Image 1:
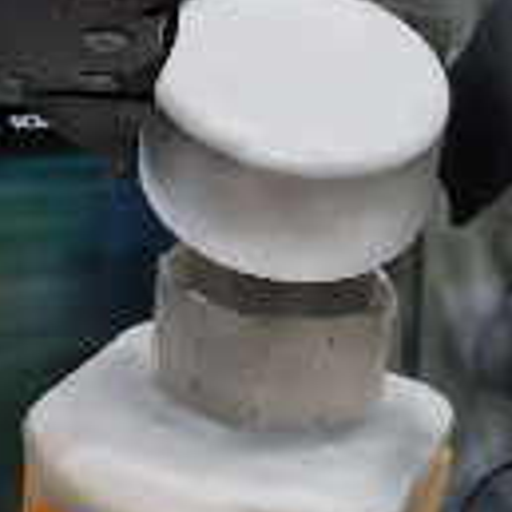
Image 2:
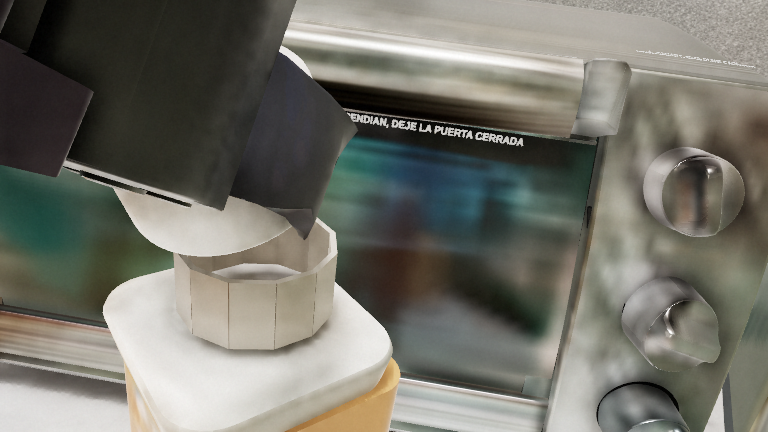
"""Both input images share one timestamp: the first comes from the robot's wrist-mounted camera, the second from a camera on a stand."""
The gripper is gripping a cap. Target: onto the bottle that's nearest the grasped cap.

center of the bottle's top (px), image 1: [278, 275]
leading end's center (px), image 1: [284, 179]
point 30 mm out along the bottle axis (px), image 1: [300, 83]
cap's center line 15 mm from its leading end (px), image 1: [298, 98]
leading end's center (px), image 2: [233, 178]
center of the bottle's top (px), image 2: [257, 239]
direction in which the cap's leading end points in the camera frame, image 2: [0.11, 0.65, 0.75]
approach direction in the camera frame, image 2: [-0.11, 0.88, 0.45]
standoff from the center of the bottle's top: 17 mm
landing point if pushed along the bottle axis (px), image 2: [233, 248]
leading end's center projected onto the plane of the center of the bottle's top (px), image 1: [271, 289]
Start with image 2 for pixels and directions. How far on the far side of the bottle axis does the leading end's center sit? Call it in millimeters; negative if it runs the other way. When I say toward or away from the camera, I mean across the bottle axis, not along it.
-4
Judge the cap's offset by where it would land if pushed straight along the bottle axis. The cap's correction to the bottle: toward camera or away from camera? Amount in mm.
Away from camera, 4 mm.
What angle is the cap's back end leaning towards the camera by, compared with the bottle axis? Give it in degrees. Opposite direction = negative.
20
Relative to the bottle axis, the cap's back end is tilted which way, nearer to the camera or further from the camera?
nearer
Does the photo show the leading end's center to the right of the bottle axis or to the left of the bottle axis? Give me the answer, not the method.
left
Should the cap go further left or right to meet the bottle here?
right
